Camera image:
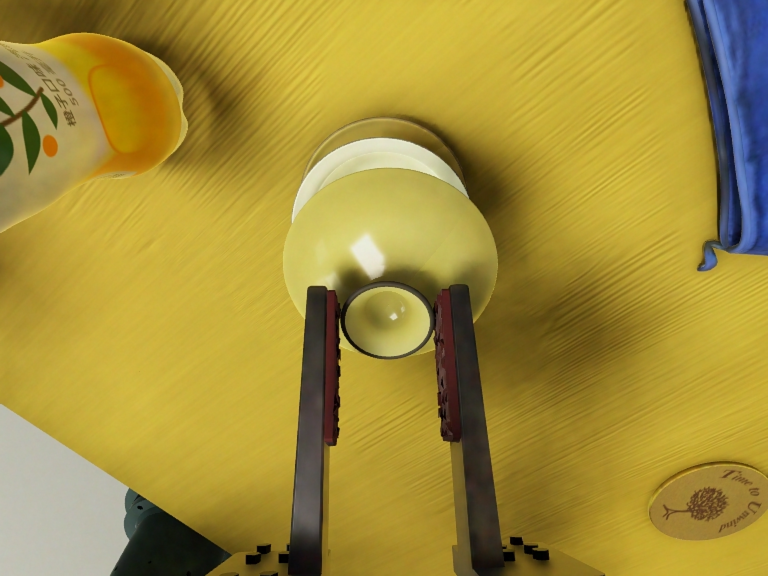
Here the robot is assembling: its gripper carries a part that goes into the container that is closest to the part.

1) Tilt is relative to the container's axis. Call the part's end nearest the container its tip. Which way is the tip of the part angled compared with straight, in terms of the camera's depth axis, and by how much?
Toward the camera, 3°
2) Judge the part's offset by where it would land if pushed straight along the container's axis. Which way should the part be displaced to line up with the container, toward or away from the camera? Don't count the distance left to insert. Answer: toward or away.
away
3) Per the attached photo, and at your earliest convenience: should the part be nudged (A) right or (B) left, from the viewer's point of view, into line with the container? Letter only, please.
B
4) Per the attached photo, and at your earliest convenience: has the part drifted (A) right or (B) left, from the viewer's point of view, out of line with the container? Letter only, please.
A
